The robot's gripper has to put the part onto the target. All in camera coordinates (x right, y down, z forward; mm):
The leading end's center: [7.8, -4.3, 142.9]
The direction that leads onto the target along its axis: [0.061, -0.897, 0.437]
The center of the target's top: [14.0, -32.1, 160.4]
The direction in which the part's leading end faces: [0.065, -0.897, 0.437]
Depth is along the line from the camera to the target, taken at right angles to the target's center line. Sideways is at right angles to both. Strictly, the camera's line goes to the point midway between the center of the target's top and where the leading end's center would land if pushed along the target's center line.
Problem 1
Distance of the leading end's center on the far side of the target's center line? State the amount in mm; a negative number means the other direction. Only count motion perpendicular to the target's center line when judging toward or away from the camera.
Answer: -4
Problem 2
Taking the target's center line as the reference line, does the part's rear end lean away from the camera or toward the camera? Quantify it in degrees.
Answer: 0°
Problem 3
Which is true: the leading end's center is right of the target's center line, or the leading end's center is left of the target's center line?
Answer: left
